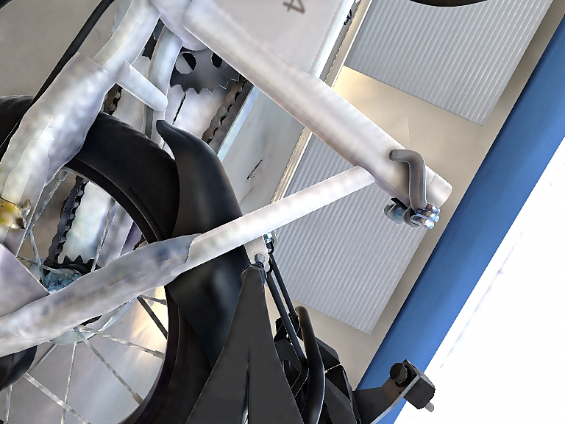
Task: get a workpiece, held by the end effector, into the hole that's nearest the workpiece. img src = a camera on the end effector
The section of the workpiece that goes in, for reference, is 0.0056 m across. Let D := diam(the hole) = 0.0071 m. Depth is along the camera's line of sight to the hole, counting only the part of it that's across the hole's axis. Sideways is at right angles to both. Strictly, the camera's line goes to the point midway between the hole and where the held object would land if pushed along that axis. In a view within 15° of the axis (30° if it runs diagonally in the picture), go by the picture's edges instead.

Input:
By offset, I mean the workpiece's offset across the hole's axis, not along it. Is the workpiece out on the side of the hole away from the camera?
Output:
No
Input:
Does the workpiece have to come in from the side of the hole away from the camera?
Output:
No
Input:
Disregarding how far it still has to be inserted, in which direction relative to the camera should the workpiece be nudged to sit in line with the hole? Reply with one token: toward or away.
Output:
away
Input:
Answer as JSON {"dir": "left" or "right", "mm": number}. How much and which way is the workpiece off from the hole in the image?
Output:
{"dir": "right", "mm": 1.7}
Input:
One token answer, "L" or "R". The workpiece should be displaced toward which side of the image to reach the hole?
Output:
L
